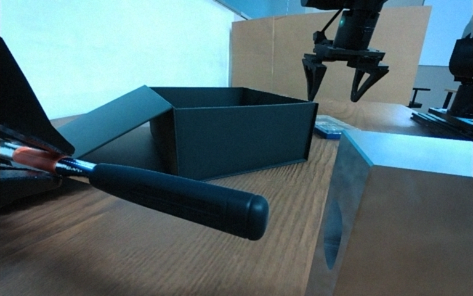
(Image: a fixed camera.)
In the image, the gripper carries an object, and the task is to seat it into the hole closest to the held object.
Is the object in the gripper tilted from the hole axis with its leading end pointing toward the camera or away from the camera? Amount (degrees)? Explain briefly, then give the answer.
Leading end at [267, 220]
50 mm back along its center line: [152, 190]
If it were straight, that would be at [141, 197]
The difference has a component of 8.0 px away from the camera
At about 1.31 px/mm, that's 8.0 / 1.31 = 6.1 mm
Its tail end leans asin(6.1 / 50) = 7° that way, so its leading end points toward the camera
Answer: toward, 7°
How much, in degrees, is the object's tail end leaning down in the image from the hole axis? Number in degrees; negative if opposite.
-4
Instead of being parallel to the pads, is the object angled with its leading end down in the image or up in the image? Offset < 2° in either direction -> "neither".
neither
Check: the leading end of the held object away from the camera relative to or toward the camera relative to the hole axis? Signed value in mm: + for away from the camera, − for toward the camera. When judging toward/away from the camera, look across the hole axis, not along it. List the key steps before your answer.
Leading end at [267, 220], hole at [331, 232]
Gap along the axis ≈ 21.5 mm
Pushed straight in, it lands at [331, 232]
Its miss has a component of 0.3 px away from the camera
Scale that way ≈ 0.8 px/mm
Offset = 0.3 / 0.8 = 0.4 mm
Answer: 0.4
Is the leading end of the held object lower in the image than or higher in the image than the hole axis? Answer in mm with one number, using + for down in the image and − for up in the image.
-0.2
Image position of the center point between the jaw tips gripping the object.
[62, 165]
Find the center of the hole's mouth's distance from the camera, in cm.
8.5 cm
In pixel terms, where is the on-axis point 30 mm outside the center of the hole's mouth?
[243, 216]
